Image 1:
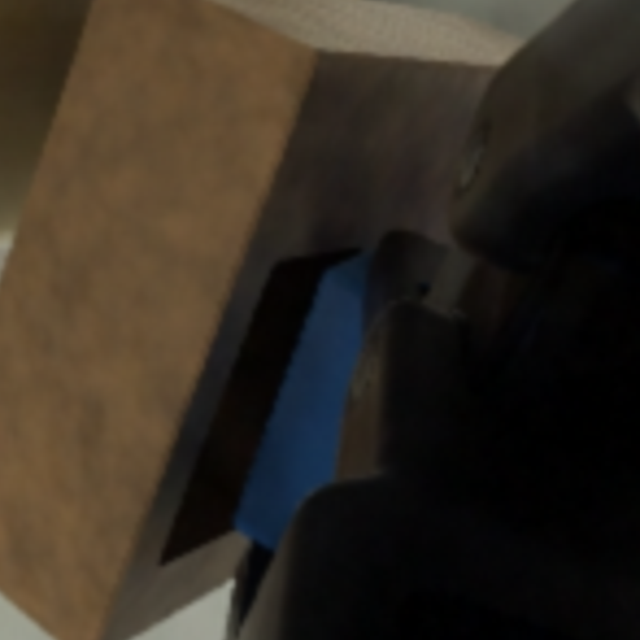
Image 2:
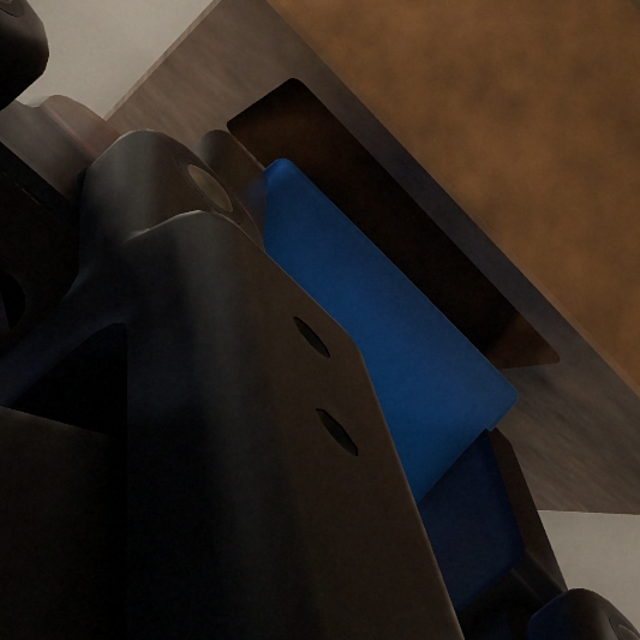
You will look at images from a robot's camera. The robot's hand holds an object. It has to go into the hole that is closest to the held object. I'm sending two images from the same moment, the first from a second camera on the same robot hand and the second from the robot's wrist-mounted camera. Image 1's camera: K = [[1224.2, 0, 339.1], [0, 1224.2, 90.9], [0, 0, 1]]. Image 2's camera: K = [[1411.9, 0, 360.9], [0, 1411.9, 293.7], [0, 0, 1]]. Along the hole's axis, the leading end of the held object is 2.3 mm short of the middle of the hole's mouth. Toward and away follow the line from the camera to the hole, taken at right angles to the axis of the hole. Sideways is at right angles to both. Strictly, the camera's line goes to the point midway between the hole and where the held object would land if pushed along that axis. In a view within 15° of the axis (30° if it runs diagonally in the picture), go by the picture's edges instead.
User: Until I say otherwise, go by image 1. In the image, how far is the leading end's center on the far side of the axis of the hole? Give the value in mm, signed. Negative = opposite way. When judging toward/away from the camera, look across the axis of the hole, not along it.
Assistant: 1.7
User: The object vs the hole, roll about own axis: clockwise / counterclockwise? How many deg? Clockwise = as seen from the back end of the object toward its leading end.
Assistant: counterclockwise, 5°
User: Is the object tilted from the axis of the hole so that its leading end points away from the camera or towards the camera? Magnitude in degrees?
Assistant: towards, 4°
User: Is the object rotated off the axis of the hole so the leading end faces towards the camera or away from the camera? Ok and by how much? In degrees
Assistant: towards, 4°
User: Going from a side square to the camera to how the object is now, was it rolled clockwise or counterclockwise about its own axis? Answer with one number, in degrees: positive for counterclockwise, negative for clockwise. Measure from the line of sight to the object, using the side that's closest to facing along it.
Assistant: 29
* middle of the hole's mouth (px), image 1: (265, 400)
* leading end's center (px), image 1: (308, 378)
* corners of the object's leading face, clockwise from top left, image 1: (321, 267), (389, 236), (297, 472), (223, 528)
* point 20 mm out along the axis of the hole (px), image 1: (414, 497)
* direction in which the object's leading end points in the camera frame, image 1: [-0.83, -0.41, 0.38]
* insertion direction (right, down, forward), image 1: [-0.80, -0.39, 0.45]
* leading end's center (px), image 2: (382, 283)
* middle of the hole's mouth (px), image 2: (387, 238)
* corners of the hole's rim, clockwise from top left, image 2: (223, 125), (292, 71), (566, 361), (466, 375)
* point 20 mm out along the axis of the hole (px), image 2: (255, 386)
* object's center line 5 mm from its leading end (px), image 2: (349, 318)
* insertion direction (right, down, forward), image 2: [0.62, -0.70, 0.35]
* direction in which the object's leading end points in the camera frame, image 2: [0.66, -0.70, 0.28]
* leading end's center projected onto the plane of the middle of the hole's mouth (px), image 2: (396, 267)
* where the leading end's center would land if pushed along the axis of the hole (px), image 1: (292, 368)
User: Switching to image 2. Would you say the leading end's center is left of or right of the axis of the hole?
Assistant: right
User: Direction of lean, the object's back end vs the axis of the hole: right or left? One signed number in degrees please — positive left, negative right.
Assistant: 2
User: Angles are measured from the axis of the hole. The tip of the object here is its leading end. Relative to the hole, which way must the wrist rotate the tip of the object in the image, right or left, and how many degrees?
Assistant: Left, 2 degrees
